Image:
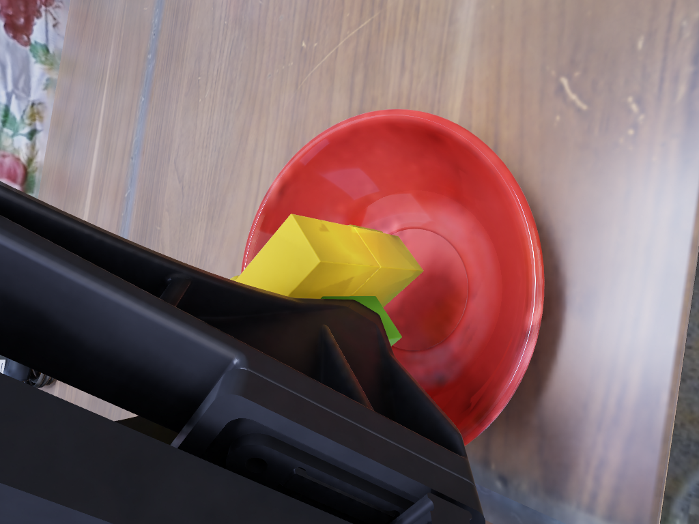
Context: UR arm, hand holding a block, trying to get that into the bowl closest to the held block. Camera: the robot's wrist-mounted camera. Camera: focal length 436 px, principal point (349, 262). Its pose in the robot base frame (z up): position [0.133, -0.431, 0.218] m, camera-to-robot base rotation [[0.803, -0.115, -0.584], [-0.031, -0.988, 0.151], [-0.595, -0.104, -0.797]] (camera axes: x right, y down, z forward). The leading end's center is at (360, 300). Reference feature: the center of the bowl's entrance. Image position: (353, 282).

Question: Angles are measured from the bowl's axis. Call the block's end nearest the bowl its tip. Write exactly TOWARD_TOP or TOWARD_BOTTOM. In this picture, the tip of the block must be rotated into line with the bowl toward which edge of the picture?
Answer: TOWARD_BOTTOM
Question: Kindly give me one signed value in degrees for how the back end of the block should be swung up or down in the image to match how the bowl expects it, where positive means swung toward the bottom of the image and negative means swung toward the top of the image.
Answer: -3°
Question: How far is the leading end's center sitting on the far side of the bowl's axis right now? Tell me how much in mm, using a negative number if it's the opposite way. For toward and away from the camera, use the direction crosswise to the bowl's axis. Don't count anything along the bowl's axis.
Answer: -8
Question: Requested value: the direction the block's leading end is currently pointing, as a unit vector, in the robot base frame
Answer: [0.01, 0.04, -1.00]
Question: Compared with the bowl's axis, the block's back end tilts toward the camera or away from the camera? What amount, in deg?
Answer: 0 degrees
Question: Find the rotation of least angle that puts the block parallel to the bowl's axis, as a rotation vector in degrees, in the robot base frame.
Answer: [-3, 0, 0]
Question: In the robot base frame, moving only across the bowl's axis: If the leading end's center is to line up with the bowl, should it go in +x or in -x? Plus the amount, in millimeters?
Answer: -x, 6 mm
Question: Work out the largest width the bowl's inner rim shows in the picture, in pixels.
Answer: 344 px
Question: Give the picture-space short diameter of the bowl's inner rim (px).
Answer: 282 px
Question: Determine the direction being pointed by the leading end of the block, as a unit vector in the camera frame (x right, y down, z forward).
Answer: [0.60, 0.06, 0.80]
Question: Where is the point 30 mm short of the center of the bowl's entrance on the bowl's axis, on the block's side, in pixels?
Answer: (309, 277)
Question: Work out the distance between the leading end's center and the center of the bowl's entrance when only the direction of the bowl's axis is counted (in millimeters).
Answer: 4 mm
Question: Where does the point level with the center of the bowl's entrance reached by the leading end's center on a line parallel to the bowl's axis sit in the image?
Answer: (365, 300)
